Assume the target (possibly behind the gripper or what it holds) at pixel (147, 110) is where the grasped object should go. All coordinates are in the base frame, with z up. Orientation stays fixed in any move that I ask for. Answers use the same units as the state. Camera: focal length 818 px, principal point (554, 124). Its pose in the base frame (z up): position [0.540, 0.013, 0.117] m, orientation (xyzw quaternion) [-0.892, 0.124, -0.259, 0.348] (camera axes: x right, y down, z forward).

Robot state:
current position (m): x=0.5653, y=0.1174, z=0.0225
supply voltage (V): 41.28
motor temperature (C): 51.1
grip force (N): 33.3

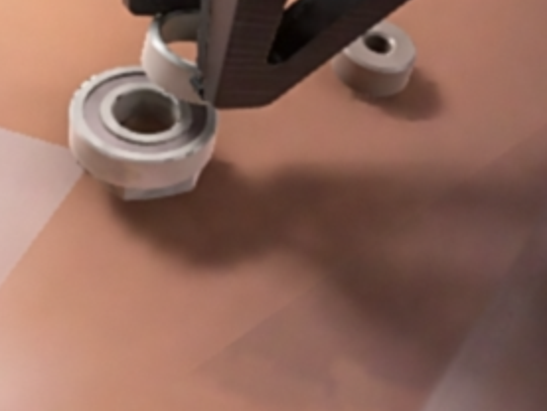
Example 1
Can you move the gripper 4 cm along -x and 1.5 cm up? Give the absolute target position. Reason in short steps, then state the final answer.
Now at x=0.5653, y=0.1174, z=0.0225
Move by x=-0.0400, y=0.0000, z=0.0150
x: 0.5653 - 0.0400 = 0.5253
y: 0.1174 + 0.0000 = 0.1174
z: 0.0225 + 0.0150 = 0.0375
Final answer: x=0.5253, y=0.1174, z=0.0375
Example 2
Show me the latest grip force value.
33.3 N
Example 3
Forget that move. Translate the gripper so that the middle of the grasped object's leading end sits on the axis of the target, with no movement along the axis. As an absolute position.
x=0.5576, y=0.1144, z=0.0225
